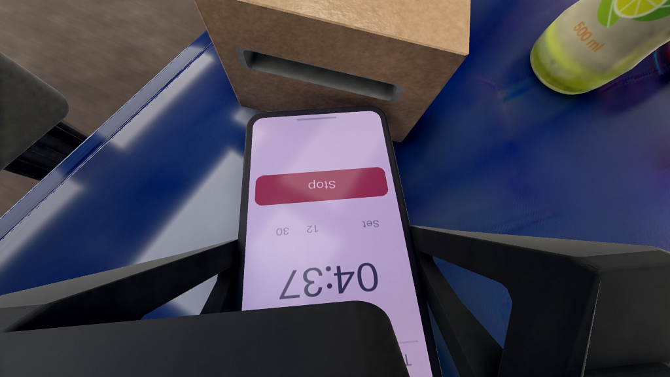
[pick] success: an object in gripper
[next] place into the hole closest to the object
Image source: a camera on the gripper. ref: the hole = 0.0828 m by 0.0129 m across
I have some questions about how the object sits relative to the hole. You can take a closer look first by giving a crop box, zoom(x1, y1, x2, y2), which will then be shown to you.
zoom(120, 20, 450, 350)
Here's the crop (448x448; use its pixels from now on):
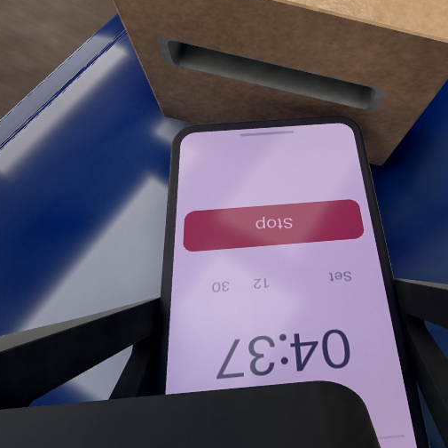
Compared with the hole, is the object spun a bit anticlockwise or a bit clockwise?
anticlockwise
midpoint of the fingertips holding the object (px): (279, 304)
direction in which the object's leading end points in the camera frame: [-0.09, -0.91, 0.40]
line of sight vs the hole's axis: 49°
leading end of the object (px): (267, 124)
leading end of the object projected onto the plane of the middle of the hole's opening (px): (273, 101)
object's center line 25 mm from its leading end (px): (270, 174)
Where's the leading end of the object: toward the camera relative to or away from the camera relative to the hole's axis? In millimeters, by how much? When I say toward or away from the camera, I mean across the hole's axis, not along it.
14 mm away
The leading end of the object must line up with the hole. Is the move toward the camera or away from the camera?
toward
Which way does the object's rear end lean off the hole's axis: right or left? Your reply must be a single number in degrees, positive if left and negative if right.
-14
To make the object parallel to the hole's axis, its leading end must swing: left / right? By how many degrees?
14° right
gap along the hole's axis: 12 mm
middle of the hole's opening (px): (272, 76)
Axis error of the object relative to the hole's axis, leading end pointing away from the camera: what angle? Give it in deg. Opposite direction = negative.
9
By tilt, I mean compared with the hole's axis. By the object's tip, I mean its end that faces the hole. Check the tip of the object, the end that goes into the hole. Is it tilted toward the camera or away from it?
Away from it
